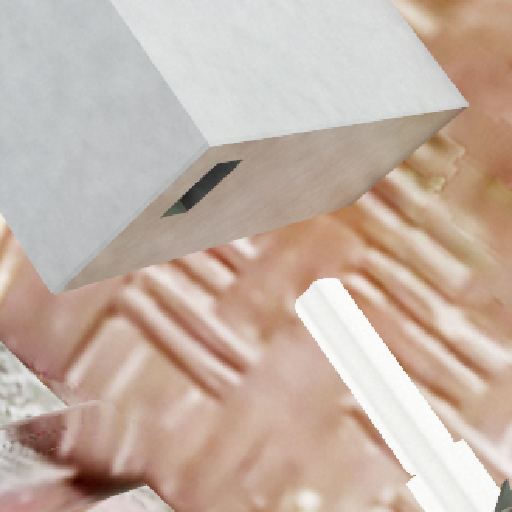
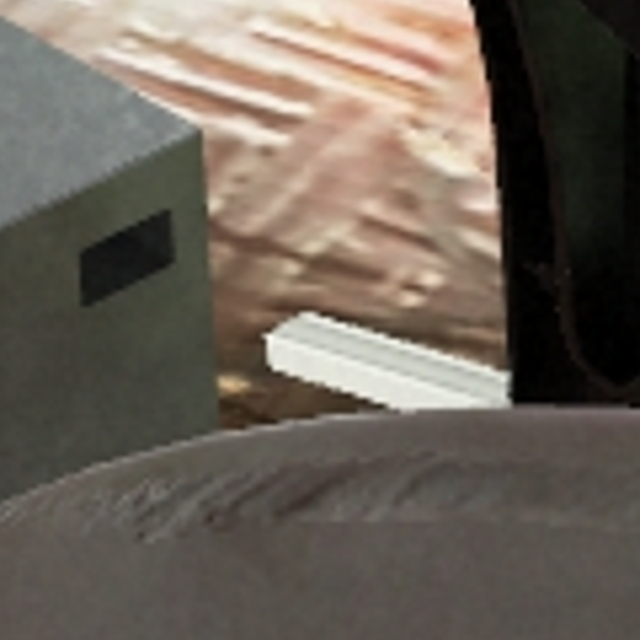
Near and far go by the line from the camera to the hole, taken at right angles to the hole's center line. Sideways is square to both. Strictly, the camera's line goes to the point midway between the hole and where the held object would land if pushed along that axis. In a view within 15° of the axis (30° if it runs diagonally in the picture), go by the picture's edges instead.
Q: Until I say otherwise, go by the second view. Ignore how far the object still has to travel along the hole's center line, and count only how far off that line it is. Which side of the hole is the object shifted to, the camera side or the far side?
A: The far side, 3.9 mm.
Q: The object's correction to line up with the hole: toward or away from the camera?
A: Toward
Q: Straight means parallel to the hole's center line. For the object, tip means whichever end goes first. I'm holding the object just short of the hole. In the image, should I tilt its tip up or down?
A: Up
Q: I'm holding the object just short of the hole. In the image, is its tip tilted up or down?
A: Down
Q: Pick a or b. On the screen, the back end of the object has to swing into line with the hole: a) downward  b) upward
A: a
